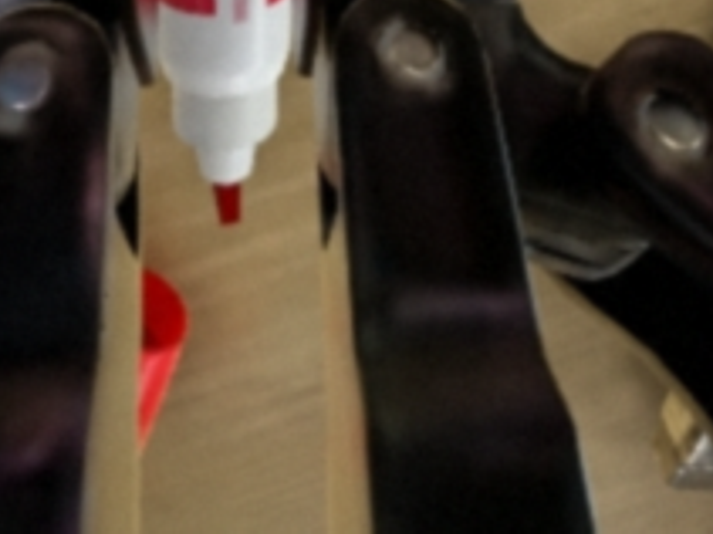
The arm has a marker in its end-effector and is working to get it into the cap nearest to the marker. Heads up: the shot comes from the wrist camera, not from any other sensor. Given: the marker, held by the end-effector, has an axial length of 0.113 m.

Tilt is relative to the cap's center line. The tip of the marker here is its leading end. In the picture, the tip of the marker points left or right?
right

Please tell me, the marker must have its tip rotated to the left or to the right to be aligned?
To the left.

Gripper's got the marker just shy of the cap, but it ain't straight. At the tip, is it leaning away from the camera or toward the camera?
Away

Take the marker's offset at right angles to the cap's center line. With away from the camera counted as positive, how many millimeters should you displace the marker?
15.9 mm

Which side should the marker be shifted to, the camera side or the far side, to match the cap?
The far side, 15.9 mm.

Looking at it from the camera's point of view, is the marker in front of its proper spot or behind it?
front
